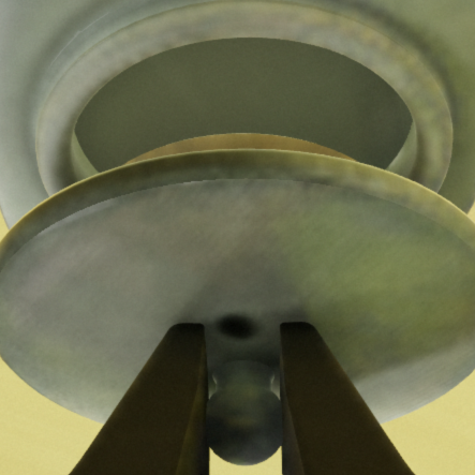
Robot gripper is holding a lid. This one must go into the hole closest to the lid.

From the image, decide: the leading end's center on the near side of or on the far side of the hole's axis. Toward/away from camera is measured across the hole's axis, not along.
Far side
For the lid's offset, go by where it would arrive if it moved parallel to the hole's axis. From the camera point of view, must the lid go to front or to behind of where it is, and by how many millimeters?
To front, 3.2 mm
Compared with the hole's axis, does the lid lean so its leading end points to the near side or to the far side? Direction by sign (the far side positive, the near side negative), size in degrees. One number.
-2
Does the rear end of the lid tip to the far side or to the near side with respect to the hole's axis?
Far side
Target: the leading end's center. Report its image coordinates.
(240, 233)
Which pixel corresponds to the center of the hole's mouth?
(244, 169)
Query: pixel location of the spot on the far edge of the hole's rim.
(247, 272)
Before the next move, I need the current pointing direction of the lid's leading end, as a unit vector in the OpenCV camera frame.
[0.01, -0.73, 0.68]
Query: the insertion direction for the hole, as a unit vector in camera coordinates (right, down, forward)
[0.01, -0.71, 0.70]
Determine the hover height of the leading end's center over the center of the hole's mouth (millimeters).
6.7 mm
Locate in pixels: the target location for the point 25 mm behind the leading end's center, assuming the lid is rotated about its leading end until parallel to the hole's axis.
(246, 439)
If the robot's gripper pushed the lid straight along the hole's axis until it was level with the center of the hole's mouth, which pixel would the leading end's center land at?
(239, 187)
